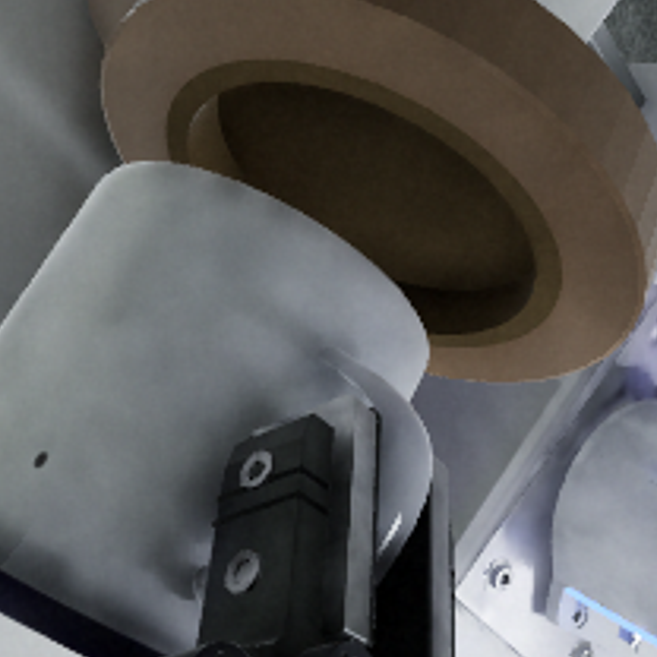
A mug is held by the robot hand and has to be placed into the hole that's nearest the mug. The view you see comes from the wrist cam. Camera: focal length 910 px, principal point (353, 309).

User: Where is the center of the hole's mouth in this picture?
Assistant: (354, 225)
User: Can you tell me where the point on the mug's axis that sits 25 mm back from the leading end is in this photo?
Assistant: (215, 363)
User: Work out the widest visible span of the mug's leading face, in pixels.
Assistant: 350
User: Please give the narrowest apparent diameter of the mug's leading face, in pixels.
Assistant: 116
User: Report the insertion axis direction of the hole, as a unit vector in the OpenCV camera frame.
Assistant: [0.41, -0.80, 0.44]
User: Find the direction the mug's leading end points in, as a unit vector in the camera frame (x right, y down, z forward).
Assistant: [0.44, -0.83, 0.33]
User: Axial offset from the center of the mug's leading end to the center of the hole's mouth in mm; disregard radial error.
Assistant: 15.0 mm
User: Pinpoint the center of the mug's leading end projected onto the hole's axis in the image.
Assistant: (326, 278)
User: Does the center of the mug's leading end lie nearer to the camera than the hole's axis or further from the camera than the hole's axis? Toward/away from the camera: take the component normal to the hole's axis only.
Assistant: Further
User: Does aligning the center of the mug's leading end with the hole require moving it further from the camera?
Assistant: No
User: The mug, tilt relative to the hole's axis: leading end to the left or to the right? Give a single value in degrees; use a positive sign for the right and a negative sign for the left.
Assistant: 0
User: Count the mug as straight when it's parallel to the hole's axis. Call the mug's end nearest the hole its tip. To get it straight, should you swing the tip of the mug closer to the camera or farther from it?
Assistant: farther
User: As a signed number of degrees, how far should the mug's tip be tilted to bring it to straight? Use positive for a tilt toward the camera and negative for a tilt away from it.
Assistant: -7°
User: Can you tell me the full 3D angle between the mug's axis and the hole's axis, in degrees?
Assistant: 7
